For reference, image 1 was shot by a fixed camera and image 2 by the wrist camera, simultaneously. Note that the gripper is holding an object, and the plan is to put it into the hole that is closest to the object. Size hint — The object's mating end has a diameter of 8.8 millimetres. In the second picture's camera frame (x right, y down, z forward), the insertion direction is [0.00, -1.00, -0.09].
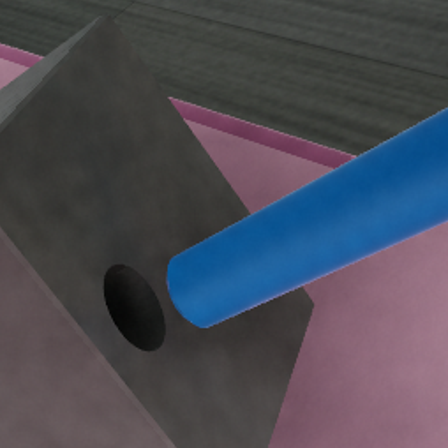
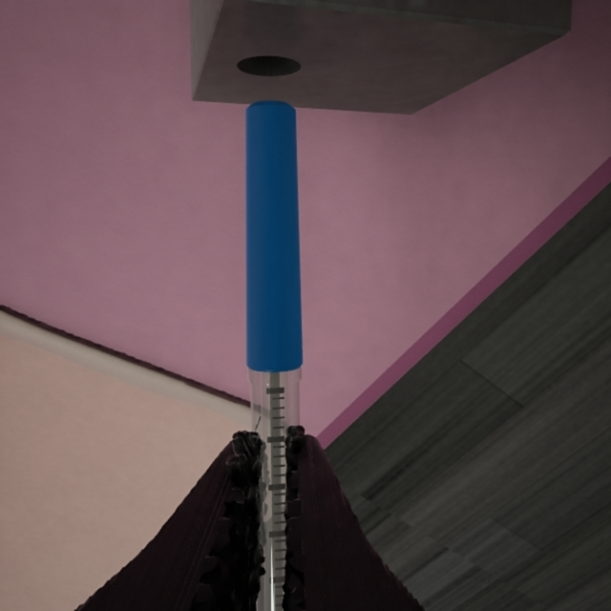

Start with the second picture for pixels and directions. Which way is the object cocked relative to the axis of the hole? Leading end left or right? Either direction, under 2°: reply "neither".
neither
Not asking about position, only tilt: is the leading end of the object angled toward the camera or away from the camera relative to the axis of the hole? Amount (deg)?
1° toward
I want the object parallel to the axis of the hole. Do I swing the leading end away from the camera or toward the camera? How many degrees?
1° away
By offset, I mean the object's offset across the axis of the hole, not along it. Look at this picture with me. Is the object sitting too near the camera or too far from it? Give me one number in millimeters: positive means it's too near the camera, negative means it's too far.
-1.5 mm
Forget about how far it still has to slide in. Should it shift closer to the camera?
Yes
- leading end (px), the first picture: (185, 294)
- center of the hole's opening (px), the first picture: (135, 307)
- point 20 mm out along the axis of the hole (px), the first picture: (301, 220)
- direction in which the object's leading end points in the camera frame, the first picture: [-0.74, 0.35, 0.57]
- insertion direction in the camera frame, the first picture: [-0.73, 0.35, 0.59]
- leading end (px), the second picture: (270, 105)
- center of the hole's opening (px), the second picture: (269, 66)
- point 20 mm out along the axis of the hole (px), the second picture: (270, 200)
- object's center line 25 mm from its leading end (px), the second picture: (273, 267)
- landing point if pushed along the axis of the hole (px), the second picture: (270, 69)
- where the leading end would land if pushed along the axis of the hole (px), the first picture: (144, 315)
